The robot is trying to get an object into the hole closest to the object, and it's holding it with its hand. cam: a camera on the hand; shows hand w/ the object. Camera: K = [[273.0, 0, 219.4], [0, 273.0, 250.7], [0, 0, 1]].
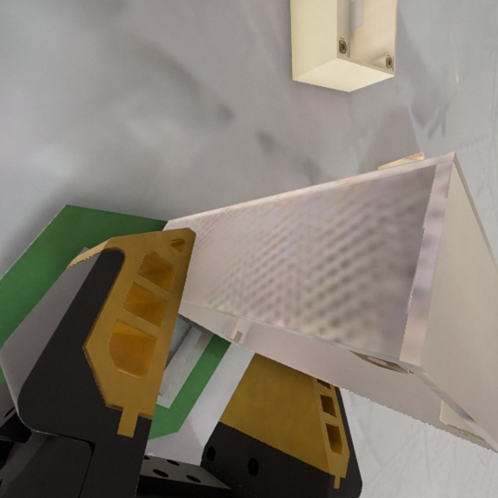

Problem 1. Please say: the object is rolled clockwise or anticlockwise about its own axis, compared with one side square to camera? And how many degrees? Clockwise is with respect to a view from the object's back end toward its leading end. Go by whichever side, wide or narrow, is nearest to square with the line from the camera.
Clockwise, 17°

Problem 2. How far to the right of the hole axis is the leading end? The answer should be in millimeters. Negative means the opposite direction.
35.7

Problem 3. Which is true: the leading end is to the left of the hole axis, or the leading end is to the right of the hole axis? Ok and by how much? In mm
Right, 35.7 mm

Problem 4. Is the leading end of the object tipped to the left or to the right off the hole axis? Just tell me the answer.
Left

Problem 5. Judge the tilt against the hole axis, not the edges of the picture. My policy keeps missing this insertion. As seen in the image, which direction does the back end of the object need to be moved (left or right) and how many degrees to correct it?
Left, 3 degrees

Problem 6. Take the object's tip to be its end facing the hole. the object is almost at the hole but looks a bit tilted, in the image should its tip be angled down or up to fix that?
its tip should be angled up.

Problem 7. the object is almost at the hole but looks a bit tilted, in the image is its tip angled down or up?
its tip is angled down.

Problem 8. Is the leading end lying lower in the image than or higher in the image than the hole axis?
Higher

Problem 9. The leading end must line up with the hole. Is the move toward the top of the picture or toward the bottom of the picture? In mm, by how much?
Down, 21.6 mm

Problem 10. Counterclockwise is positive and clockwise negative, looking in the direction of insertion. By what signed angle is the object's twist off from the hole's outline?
+3°

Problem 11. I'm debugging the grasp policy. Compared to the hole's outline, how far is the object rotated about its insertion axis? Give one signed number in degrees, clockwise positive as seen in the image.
-3°

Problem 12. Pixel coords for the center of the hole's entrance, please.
(131, 336)

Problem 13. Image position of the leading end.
(201, 285)

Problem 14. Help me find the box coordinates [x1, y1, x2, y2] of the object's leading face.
[127, 219, 255, 341]

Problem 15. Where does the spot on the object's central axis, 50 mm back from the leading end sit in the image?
(270, 301)

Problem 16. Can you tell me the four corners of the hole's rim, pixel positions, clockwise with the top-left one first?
(93, 264), (203, 333), (162, 396), (31, 342)

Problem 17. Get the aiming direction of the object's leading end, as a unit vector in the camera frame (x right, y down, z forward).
[-0.57, -0.02, 0.82]

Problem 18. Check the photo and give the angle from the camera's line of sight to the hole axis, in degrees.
27°

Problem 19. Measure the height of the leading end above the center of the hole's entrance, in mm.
5.3 mm

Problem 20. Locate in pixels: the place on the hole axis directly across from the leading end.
(134, 341)

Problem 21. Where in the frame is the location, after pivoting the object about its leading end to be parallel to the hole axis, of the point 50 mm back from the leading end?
(265, 315)

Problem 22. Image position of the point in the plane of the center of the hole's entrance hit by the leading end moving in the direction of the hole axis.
(196, 283)
